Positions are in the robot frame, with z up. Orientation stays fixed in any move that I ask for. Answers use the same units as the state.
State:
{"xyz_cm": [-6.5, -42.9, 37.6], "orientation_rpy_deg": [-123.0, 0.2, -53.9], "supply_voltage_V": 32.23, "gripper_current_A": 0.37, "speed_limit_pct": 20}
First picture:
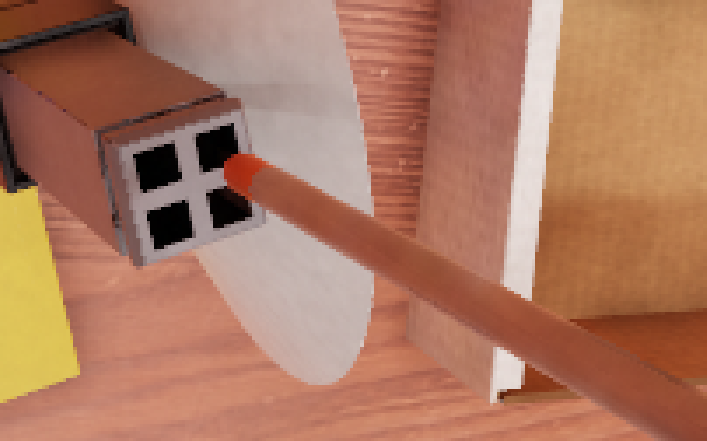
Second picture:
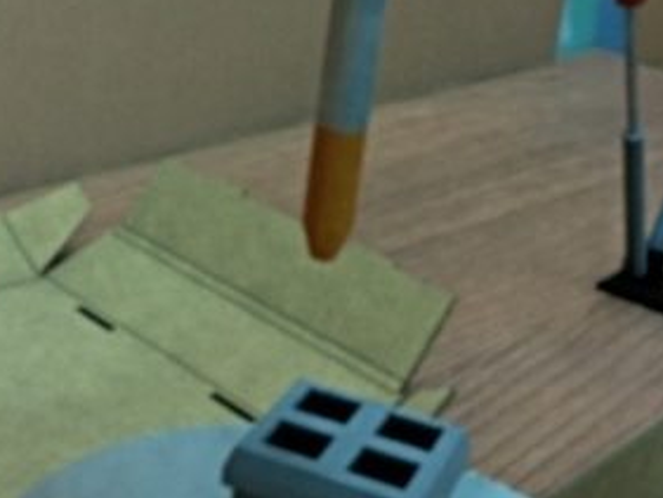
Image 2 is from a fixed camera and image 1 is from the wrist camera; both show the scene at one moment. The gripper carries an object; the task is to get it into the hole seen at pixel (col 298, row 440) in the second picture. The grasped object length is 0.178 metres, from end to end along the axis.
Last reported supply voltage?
32.23 V
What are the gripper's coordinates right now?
[-6.5, -42.9, 37.6]
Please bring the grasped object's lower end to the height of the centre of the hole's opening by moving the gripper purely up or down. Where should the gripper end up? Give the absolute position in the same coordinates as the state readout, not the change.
[-6.5, -42.9, 35.9]
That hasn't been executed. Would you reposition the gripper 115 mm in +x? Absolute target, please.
[5.0, -42.9, 37.6]
